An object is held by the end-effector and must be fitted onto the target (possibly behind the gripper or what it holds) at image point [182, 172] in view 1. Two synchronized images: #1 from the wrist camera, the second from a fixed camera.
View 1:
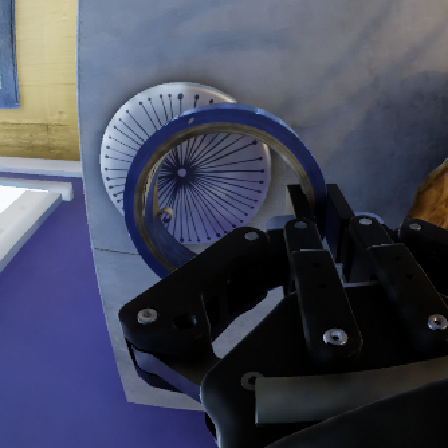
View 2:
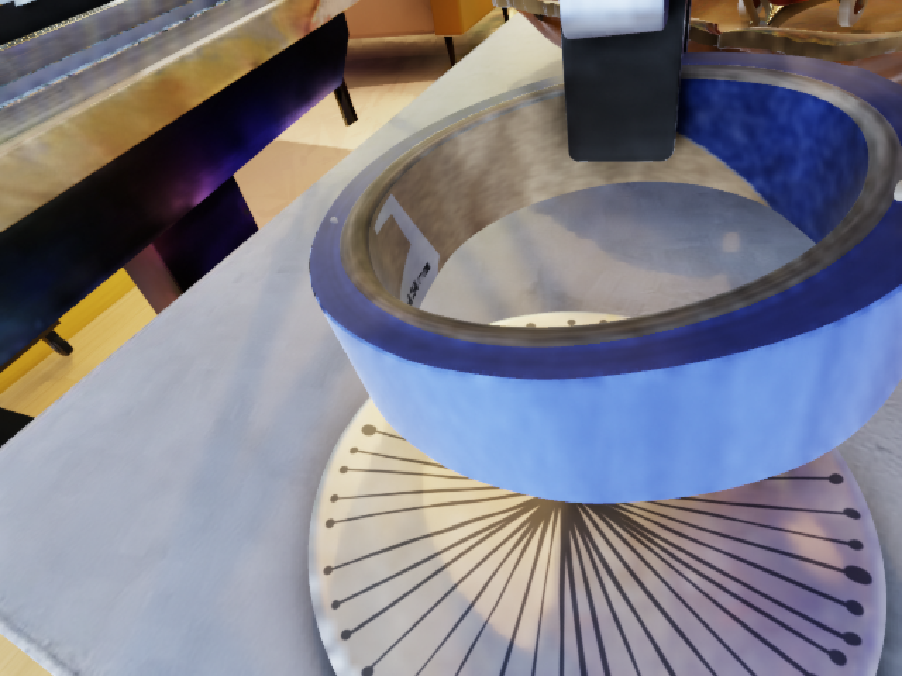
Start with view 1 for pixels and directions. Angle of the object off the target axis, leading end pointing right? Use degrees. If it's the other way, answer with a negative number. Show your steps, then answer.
Leading end at [226, 196]
20 mm back along its center line: [224, 211]
If it were straight, that would be at [225, 216]
The difference has a component of 1.6 px left
At about 2.18 px/mm, that's 1.6 / 2.18 = 0.7 mm
Its rear end leans asin(0.7 / 20) = 2° that way, so its leading end points right
So: 2
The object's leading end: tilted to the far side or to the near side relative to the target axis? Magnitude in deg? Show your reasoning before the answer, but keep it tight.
If it were straight, the object would be seen about 27° from end-on
It's seen about 21° from end-on
Its rear end leans 27 - 21 = 6° to the near side, so its leading end points to the far side
So: far side, 6°
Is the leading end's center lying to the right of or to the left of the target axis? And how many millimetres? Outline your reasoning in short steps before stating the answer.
Leading end at [226, 196], target at [182, 172]
Gap along the axis ≈ 28.8 mm
Pushed straight on, it lands at [227, 173]
Its miss has a component of 44.7 px right
Scale that way ≈ 1.71 px/mm
Offset = 44.7 / 1.71 = 26.1 mm
So: right, 26.1 mm
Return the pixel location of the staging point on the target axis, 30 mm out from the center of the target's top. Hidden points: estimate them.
[174, 195]
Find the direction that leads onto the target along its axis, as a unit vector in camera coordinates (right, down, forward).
[-0.01, -0.35, 0.94]
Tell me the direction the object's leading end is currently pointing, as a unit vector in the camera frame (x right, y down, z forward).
[0.00, -0.24, 0.97]
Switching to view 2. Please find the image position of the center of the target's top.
[564, 481]
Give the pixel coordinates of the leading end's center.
[596, 282]
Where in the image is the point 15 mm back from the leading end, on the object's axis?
[588, 215]
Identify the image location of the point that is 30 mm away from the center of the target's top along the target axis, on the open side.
[559, 380]
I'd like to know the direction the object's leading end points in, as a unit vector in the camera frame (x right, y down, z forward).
[0.27, 0.72, 0.64]
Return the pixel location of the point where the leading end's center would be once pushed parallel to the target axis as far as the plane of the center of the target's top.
[594, 382]
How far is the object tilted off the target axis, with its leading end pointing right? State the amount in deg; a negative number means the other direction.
6
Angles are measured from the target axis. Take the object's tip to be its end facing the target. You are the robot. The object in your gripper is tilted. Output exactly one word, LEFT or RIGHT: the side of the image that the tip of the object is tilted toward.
RIGHT
